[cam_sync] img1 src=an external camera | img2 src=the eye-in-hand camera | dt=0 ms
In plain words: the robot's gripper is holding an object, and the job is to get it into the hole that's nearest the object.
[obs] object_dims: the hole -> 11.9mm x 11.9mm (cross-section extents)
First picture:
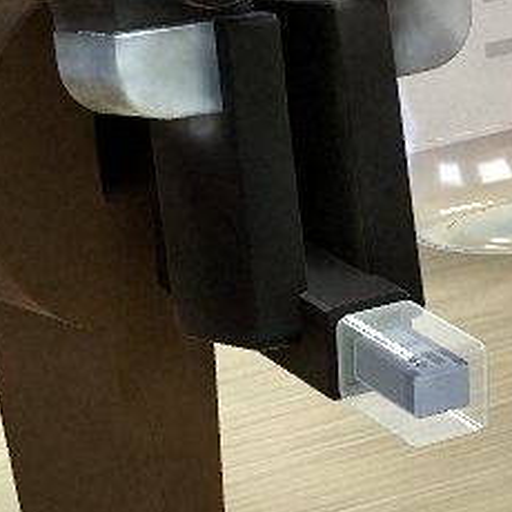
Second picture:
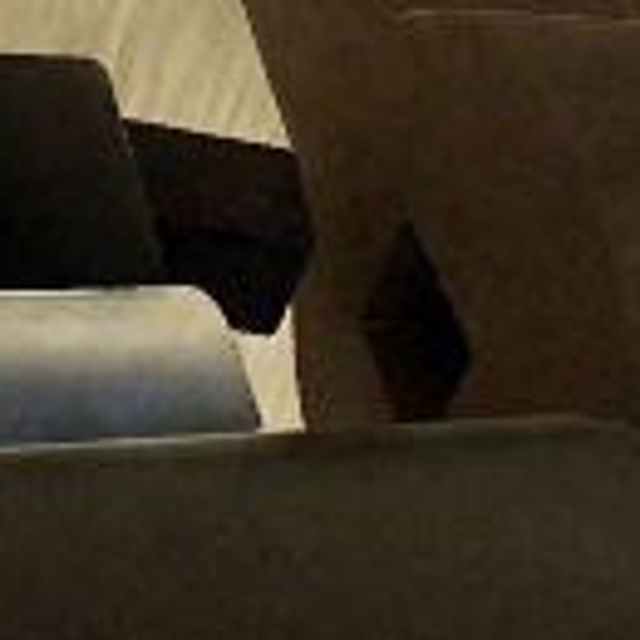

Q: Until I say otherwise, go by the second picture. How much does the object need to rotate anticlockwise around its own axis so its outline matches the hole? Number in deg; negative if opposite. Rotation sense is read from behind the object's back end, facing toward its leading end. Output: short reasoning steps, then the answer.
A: Across its leading end, its midline runs from (269, 289) to (310, 193)
Matched to the hole, that would run from (269, 288) to (310, 193)
So it's rolled about 1° anticlockwise
Answer: -1
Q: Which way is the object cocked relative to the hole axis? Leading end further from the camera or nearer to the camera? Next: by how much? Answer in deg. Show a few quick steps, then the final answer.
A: Leading end at (289, 243)
10 mm back along its center line: (166, 221)
If it were straight, that would be at (167, 240)
The difference has a component of 2.0 px further from the camera
At about 3.25 px/mm, that's 2.0 / 3.25 = 0.6 mm
Its back end leans asin(0.6 / 10) = 3° that way, so its leading end points nearer to the camera
Answer: Nearer, 3°
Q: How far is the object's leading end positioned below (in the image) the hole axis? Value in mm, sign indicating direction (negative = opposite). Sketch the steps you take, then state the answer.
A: Leading end at (289, 243), hole at (410, 335)
Gap along the axis ≈ 5.2 mm
Pushed straight in, it lands at (350, 244)
Its miss has a component of 90.7 px toward the top of the picture
Scale that way ≈ 13.89 px/mm
Offset = 90.7 / 13.89 = 6.5 mm
Answer: -6.5
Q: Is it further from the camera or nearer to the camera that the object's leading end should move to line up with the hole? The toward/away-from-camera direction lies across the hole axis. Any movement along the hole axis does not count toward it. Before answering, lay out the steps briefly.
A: The second picture: leading end at (289, 243), hole at (410, 335)
The first picture: leading end at (191, 234), hole at (140, 147)
Let g be the gap along the axis, d the offset away from the second picture's camera, and s the offset downward in the second picture
s ≈ -6.5 mm
In the second picture it looks 8.6 mm out along the axis: 0.89 g + 0.45 d + 0.02 s = 8.6
In the first picture it looks 8.3 mm out along the axis: 0.49 g + 0.83 d + 0.26 s = 8.3
Solving: g = 5.3 mm, d = 8.9 mm
Answer: Nearer
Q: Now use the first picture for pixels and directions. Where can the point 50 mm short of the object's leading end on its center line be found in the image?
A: (400, 364)
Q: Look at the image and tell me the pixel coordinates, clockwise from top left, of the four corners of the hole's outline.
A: (91, 109), (177, 90), (189, 185), (104, 205)
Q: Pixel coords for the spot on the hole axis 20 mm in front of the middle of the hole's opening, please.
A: (222, 165)
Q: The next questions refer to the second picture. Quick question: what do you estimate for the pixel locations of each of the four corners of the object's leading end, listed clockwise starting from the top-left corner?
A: (301, 145), (321, 246), (277, 344), (262, 240)
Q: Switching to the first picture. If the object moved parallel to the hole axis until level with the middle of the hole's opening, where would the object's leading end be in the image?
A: (170, 229)
